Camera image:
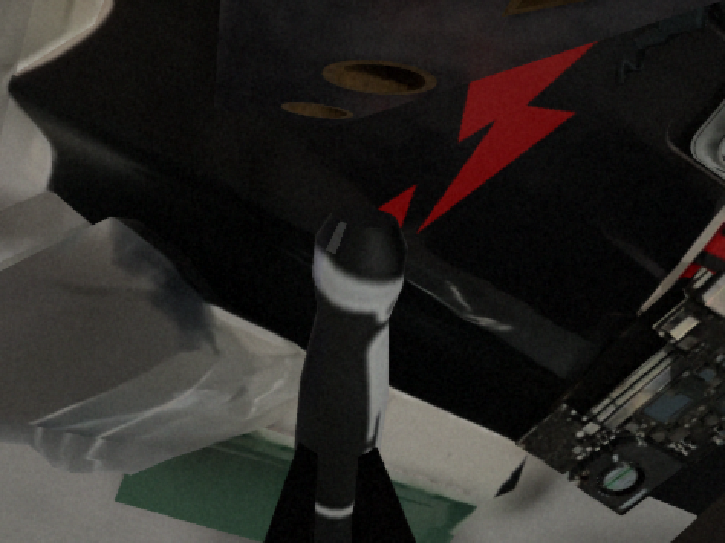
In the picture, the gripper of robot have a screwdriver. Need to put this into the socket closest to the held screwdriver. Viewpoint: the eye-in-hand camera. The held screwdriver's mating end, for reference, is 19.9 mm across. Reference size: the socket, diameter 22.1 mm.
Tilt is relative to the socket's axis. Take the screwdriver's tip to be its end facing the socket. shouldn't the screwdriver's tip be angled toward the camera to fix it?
no
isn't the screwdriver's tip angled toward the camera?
yes
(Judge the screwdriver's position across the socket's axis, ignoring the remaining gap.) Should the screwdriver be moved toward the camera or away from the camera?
away from the camera
